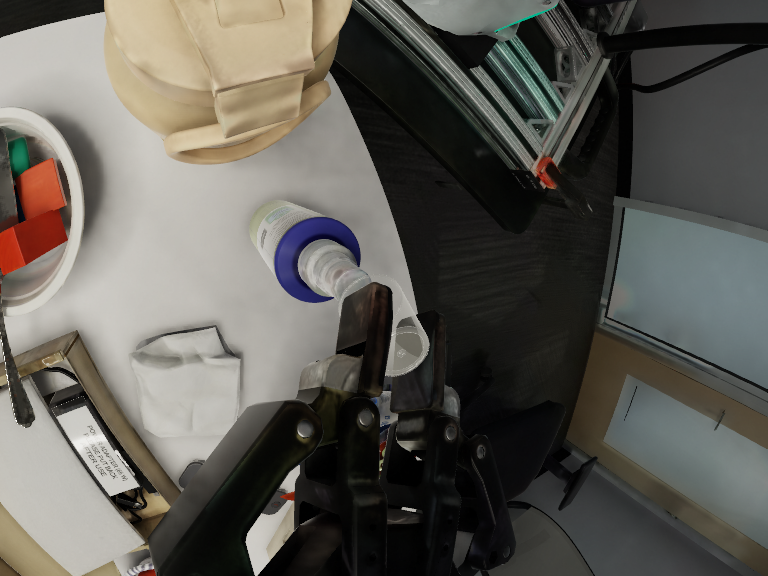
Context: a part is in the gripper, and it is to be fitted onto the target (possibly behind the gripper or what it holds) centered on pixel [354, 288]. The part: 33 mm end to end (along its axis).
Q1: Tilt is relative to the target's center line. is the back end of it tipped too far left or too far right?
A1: left

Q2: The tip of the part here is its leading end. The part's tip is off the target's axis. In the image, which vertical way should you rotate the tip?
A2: Down

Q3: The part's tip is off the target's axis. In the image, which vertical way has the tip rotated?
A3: Up

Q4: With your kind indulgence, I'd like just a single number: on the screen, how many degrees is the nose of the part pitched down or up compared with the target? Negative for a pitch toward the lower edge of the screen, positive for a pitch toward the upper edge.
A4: +10°

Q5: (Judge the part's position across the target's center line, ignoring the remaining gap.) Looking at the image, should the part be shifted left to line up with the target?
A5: Yes

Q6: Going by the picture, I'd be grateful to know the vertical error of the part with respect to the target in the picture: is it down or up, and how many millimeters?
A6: Down, 2 mm

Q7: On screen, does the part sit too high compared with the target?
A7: No

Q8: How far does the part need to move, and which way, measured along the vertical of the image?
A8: 2 mm toward the top
